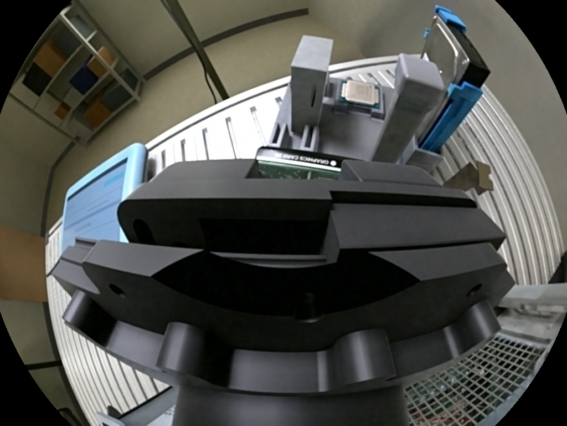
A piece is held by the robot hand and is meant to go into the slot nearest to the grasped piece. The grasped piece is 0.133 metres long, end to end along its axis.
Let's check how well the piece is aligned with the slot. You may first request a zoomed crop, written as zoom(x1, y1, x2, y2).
zoom(240, 30, 400, 190)
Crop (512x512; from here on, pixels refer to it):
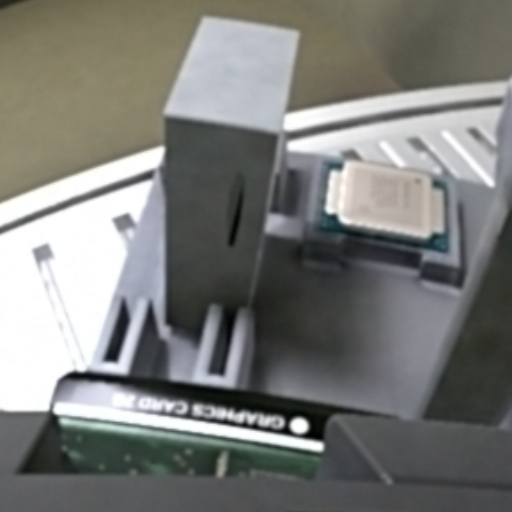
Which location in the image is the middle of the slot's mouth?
[234, 211]
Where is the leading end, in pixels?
[220, 472]
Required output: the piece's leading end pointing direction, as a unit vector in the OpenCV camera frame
[0.23, -0.95, 0.22]
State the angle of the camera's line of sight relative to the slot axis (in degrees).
44 degrees
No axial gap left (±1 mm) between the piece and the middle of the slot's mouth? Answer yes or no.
no
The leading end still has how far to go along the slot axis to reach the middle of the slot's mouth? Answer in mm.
81.9 mm
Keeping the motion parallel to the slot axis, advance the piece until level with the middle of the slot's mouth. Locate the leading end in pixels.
[269, 235]
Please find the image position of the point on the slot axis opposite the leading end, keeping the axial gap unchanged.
[176, 450]
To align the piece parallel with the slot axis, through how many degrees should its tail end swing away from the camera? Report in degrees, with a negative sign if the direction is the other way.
0
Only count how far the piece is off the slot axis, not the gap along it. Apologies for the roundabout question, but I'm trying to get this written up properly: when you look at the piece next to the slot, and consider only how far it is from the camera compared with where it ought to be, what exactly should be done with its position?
Move it closer to the camera
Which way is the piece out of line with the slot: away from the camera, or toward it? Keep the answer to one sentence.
It is out of line away from the camera.
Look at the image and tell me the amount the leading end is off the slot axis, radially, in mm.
13.5 mm
